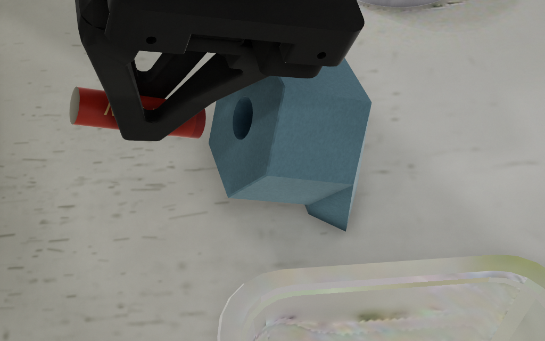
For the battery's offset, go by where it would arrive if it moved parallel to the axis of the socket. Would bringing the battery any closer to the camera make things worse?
No

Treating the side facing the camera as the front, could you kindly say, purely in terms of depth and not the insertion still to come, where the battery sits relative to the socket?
Behind it

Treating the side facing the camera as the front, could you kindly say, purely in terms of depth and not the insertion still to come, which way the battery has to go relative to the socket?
Toward the front

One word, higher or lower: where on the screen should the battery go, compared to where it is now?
higher

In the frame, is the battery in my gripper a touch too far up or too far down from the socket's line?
down

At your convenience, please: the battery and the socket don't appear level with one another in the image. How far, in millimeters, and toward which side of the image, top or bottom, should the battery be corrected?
Toward the top, 4 mm
